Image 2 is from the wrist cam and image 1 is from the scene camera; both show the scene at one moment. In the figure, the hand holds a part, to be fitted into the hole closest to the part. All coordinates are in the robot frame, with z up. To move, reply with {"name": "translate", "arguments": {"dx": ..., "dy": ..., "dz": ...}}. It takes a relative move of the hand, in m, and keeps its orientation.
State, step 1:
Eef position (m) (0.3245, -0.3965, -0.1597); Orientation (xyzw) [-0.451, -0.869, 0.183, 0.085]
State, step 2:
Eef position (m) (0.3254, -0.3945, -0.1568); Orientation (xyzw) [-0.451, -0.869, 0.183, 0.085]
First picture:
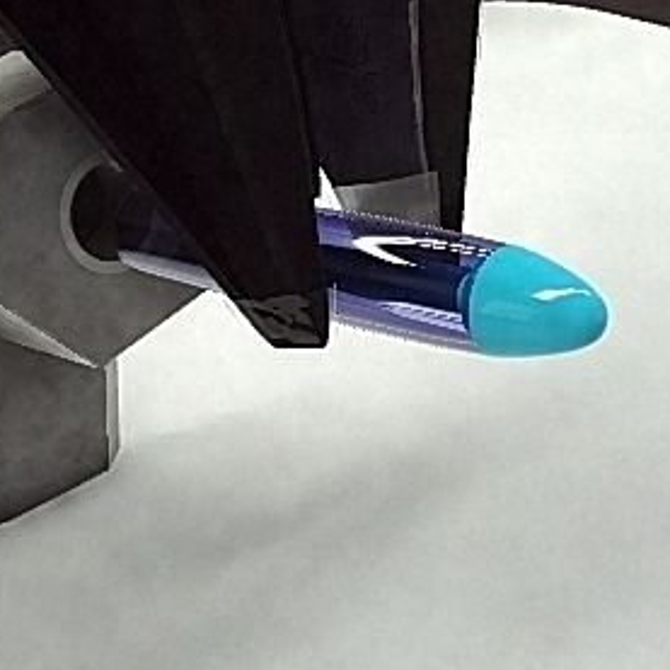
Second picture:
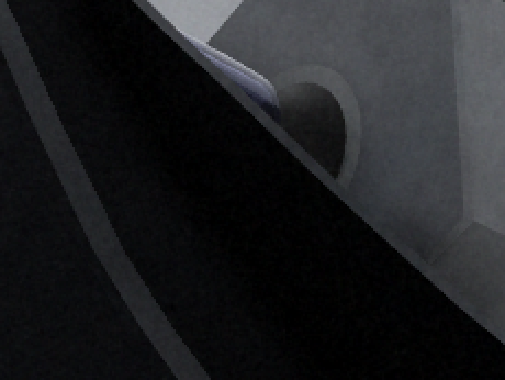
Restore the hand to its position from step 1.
{"name": "translate", "arguments": {"dx": -0.0009, "dy": -0.0020, "dz": -0.0029}}
